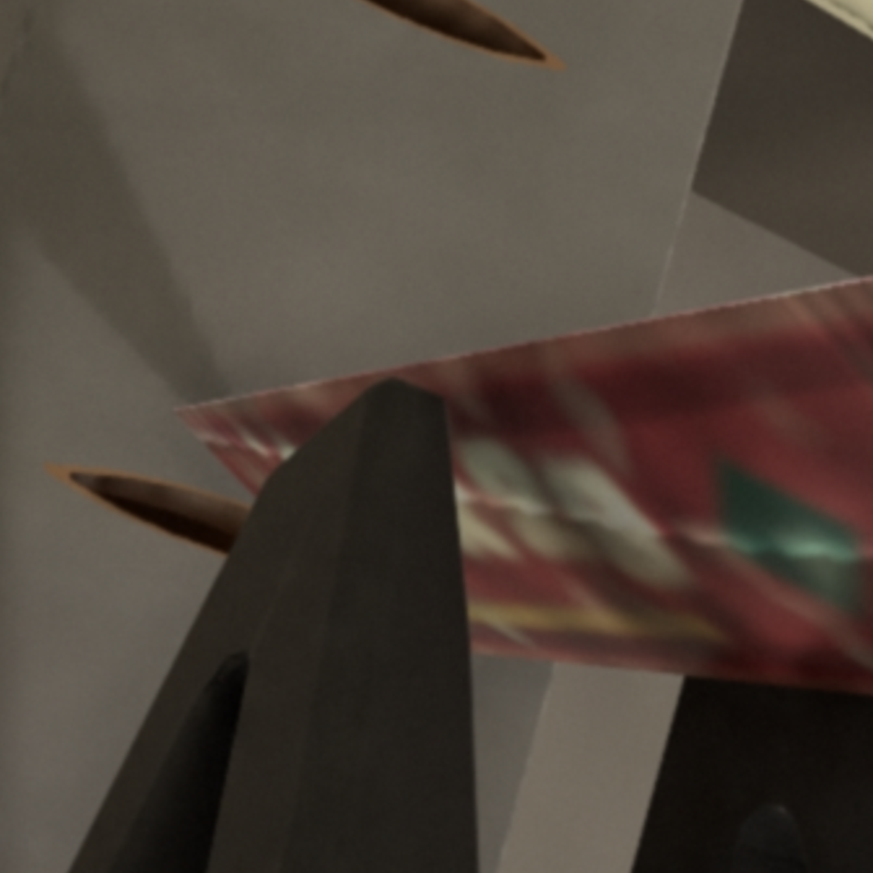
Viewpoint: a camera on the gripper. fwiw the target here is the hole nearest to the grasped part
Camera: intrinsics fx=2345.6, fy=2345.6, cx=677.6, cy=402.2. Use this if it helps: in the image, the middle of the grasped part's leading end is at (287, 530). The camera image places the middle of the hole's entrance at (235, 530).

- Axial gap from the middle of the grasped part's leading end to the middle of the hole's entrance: 10.7 mm
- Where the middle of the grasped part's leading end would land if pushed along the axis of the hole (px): (236, 532)
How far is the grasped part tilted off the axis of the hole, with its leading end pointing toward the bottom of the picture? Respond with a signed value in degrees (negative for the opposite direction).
-1
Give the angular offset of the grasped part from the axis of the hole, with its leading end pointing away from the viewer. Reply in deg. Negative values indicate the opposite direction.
0
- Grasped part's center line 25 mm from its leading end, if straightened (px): (431, 523)
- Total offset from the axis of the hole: 0.2 mm
